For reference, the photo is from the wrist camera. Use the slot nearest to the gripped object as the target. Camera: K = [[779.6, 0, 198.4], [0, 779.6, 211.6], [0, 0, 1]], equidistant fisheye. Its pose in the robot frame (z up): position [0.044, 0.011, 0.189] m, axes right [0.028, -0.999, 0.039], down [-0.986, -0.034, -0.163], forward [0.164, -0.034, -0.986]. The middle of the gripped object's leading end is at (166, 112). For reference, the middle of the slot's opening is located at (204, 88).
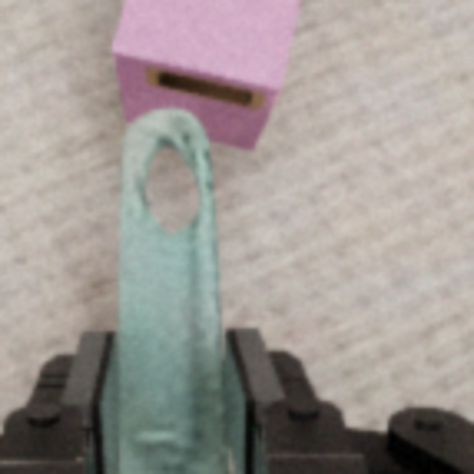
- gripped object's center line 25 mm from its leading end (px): (168, 227)
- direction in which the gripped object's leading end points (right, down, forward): [-0.03, -0.99, 0.15]
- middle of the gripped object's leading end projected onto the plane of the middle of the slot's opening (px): (175, 76)
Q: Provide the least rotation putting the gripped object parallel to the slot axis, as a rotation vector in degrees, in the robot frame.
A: [0, 1, -15]
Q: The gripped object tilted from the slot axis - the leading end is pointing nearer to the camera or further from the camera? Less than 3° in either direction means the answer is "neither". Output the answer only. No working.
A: neither
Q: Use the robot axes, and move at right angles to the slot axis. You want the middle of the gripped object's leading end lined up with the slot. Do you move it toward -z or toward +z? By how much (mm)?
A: Unclear from this view: probably between 6.0 mm -z and 4.0 mm +z. A closer look or another angle would help.
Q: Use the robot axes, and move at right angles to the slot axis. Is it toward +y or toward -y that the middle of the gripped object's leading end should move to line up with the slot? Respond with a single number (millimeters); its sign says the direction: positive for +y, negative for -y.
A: -6.6
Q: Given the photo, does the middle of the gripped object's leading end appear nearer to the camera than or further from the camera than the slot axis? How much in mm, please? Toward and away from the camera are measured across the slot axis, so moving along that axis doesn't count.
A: Unclear from this view: probably between 8.0 mm nearer and 2.0 mm further. I'd look again from closer, or from another side.
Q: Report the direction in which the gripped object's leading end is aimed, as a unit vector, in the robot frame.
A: [1.00, 0.06, 0.02]
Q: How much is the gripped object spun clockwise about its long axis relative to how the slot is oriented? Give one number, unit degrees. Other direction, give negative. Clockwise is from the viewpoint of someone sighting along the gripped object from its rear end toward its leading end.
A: 0
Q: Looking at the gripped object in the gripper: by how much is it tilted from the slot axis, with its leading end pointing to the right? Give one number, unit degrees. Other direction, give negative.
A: -15
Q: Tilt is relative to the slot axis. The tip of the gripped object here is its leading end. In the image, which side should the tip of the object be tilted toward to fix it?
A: Right
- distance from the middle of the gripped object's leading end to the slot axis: 7.5 mm
